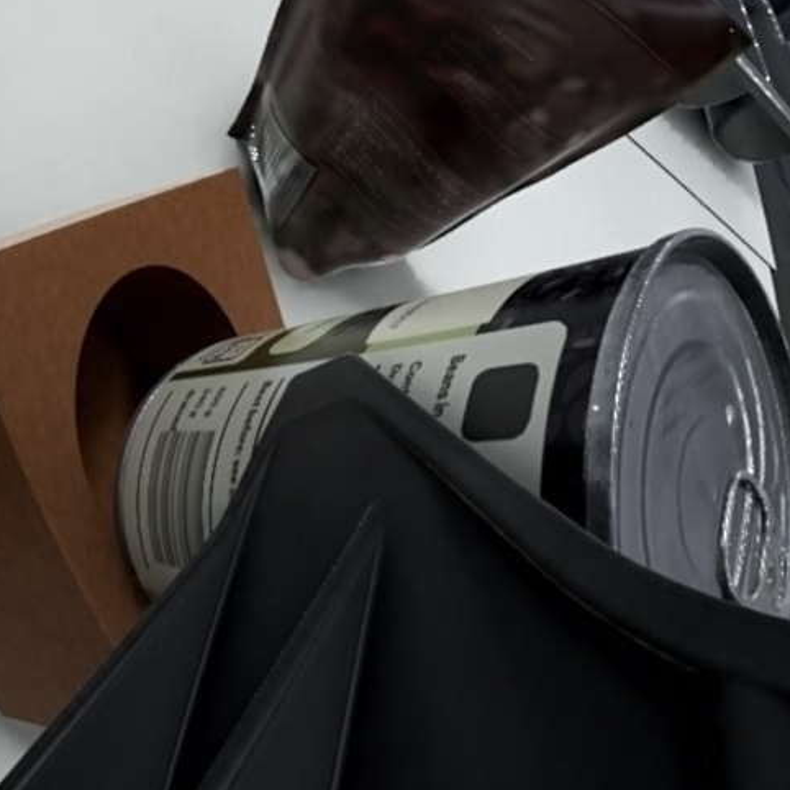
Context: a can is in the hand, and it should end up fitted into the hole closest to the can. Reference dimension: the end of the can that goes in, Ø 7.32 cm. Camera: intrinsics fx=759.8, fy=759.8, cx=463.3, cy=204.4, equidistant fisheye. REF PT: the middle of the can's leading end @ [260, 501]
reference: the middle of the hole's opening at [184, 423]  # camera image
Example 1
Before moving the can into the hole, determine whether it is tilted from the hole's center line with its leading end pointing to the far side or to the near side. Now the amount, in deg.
far side, 25 degrees
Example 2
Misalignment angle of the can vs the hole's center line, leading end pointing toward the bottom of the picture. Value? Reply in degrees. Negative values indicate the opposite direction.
-3
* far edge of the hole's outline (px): [262, 423]
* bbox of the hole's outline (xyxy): [74, 264, 263, 582]
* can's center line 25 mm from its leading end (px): [333, 506]
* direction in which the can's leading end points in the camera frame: [-0.77, 0.24, 0.59]
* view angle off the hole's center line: 55 degrees
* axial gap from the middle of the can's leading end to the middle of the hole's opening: 17.3 mm
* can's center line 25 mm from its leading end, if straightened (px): [364, 493]
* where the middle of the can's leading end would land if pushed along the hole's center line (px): [196, 504]
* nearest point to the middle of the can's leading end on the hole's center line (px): [247, 416]
